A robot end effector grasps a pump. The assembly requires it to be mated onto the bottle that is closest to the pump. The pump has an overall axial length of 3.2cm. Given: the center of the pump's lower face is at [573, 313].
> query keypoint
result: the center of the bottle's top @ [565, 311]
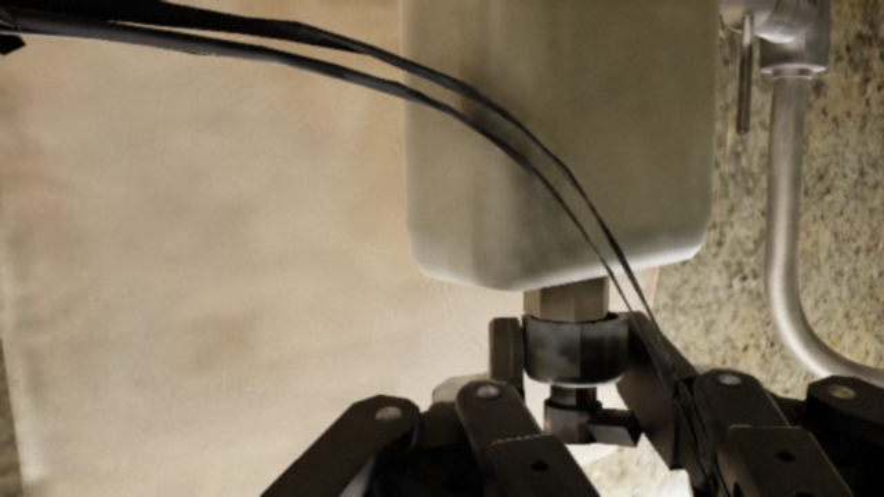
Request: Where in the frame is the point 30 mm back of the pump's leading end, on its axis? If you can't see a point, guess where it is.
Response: [572, 434]

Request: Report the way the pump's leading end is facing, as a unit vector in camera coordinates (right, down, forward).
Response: [0.00, -1.00, -0.08]

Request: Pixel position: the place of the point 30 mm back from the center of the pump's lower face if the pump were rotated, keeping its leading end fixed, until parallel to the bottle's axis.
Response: [571, 429]

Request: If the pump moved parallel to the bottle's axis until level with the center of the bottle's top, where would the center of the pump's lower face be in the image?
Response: [574, 305]

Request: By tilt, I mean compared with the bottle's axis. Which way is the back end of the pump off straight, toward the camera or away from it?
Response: Toward the camera, by 5°.

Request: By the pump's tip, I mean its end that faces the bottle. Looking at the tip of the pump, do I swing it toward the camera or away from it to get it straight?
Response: Toward

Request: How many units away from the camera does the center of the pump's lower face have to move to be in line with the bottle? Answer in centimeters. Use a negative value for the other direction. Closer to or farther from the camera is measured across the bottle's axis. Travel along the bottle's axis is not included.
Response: -0.55

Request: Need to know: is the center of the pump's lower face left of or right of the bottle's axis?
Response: Right

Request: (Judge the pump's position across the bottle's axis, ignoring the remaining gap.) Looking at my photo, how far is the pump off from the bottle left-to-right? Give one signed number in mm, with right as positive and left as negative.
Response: +1.9 mm
